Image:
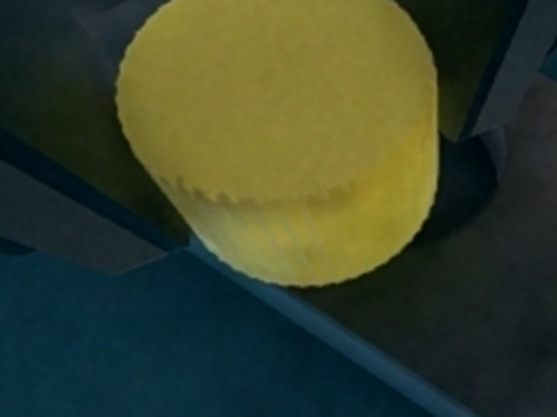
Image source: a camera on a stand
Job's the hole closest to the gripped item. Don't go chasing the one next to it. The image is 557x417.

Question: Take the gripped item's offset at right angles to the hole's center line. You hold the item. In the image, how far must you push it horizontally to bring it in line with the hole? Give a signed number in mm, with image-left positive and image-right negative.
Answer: -10 mm
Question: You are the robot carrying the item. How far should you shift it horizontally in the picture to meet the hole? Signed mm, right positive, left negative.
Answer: +10 mm
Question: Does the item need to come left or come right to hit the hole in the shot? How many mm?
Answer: Right, 10 mm
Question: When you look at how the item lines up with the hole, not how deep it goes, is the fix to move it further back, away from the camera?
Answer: Yes
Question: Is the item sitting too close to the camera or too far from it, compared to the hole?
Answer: Too close
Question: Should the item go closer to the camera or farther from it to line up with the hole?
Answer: Farther
